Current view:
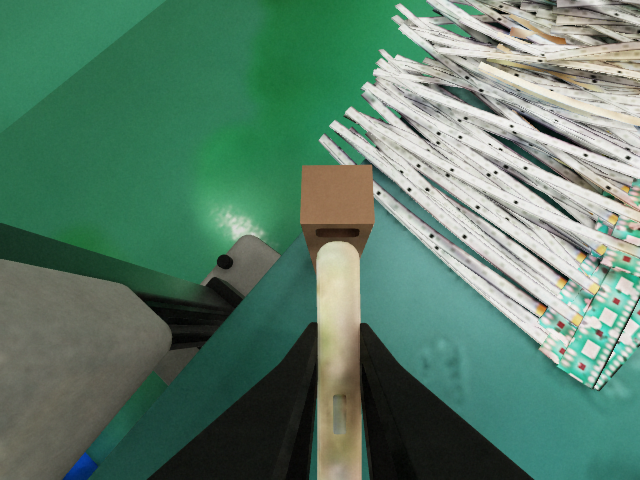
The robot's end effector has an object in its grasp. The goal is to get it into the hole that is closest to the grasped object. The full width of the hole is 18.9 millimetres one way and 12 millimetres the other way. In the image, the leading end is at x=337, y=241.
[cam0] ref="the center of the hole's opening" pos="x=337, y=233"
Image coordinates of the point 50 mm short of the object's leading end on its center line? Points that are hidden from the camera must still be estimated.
x=338, y=369

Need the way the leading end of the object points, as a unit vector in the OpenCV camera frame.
[0.00, -1.00, 0.05]

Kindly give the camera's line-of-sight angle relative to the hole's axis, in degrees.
71°

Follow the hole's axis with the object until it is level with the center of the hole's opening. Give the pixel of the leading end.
x=337, y=226

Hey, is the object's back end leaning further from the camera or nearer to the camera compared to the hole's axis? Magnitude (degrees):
further, 15°

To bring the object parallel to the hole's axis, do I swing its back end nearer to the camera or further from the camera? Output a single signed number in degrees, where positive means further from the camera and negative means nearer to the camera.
-15

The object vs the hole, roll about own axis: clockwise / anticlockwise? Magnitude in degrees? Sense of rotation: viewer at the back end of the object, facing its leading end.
clockwise, 2°

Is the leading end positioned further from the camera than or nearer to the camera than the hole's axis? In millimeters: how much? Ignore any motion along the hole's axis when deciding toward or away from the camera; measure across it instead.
nearer, 8 mm

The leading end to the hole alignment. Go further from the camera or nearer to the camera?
further
